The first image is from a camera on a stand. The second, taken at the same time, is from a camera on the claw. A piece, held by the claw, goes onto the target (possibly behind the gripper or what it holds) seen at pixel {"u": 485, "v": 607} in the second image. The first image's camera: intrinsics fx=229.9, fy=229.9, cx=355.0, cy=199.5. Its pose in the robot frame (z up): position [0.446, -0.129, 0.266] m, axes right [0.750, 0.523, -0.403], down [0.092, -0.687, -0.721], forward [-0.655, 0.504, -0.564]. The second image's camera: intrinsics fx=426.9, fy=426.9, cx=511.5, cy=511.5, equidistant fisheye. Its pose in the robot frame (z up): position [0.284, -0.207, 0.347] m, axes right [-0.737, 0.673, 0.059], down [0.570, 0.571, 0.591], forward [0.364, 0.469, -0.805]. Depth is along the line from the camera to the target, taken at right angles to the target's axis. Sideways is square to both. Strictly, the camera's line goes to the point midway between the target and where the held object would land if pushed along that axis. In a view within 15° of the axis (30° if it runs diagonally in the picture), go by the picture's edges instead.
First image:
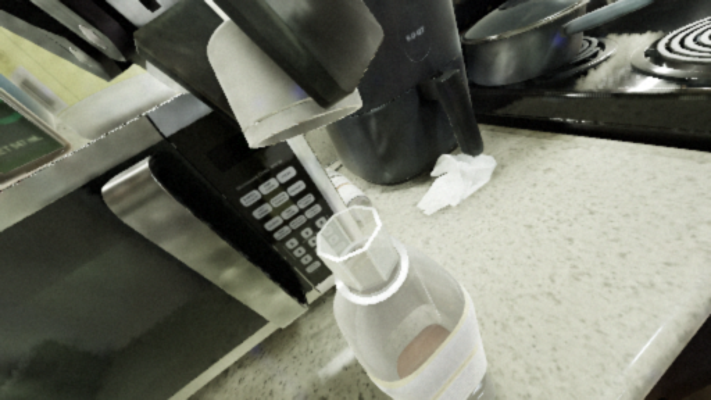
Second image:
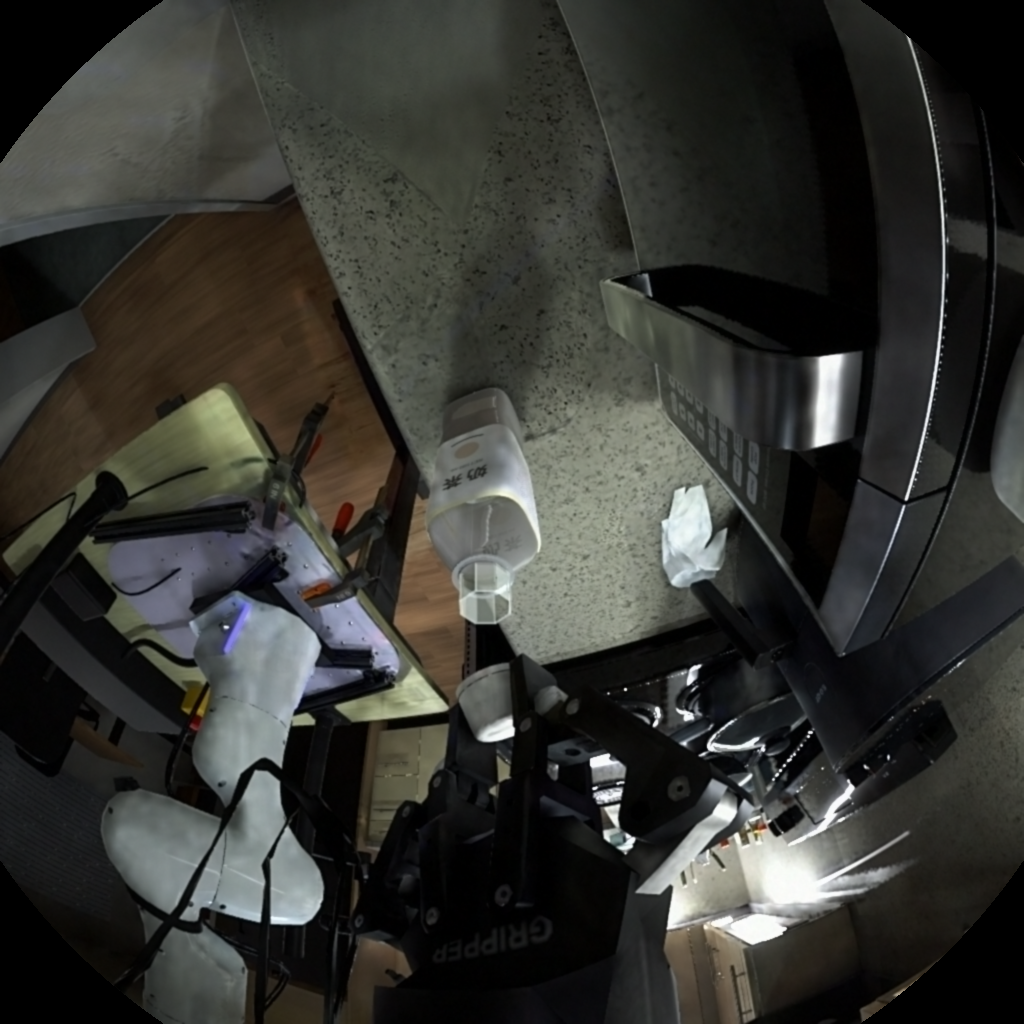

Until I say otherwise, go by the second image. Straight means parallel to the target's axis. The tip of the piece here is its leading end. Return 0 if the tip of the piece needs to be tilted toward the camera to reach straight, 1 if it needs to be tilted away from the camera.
1
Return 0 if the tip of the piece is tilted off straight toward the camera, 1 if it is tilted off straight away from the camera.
0
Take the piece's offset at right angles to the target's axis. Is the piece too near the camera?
No
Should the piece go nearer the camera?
Yes
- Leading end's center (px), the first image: (309, 128)
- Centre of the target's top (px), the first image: (347, 230)
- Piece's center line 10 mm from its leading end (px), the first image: (292, 90)
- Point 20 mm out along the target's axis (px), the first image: (319, 188)
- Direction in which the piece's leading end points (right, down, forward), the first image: [0.38, 0.89, 0.25]
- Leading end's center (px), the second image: (489, 681)
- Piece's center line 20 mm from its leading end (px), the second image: (508, 721)
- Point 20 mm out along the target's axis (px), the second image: (486, 641)
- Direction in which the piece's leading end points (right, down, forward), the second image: [-0.40, -0.60, 0.69]
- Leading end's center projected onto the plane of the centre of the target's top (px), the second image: (487, 616)
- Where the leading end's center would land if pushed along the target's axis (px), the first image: (362, 221)
